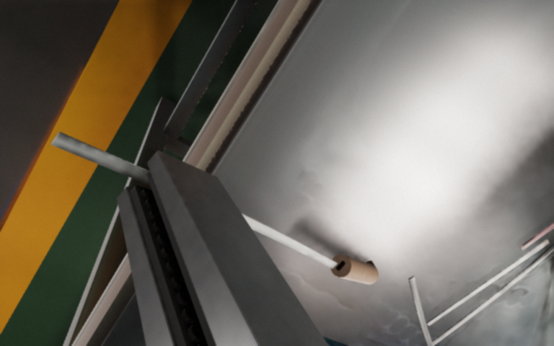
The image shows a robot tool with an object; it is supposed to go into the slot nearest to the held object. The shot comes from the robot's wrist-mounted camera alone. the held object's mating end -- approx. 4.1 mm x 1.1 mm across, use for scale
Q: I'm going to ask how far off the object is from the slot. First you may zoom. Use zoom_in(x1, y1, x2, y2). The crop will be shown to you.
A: zoom_in(270, 220, 370, 320)
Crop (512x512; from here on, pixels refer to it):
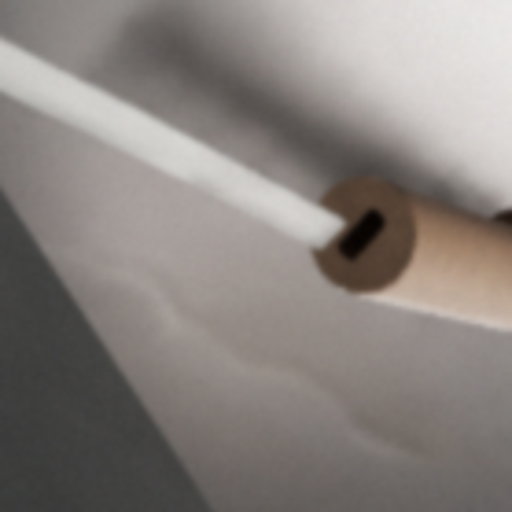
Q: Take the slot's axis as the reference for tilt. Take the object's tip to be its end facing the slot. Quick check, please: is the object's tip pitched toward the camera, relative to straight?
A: Yes
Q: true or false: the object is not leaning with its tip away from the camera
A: true
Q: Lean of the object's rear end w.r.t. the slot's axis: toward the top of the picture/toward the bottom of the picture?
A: up
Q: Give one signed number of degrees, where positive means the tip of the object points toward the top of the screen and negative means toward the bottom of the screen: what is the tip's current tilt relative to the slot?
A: -4
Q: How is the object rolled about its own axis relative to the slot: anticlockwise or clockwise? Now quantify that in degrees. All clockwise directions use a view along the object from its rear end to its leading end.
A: 1° clockwise
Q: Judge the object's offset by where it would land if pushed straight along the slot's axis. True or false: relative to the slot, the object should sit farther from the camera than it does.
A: False
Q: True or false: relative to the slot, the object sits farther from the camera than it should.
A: True
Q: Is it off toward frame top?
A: No
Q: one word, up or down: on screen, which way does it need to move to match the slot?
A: up
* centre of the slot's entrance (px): (361, 234)
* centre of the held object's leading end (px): (330, 232)
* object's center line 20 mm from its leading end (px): (205, 176)
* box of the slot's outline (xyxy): [338, 208, 385, 260]
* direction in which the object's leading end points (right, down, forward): [0.61, 0.40, 0.69]
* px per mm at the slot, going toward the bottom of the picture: 11.7
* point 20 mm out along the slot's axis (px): (256, 203)
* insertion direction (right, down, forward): [0.55, 0.32, 0.77]
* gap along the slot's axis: 2.6 mm
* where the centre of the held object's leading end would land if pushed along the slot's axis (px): (342, 236)
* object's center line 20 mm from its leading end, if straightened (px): (221, 201)
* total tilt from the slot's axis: 7°
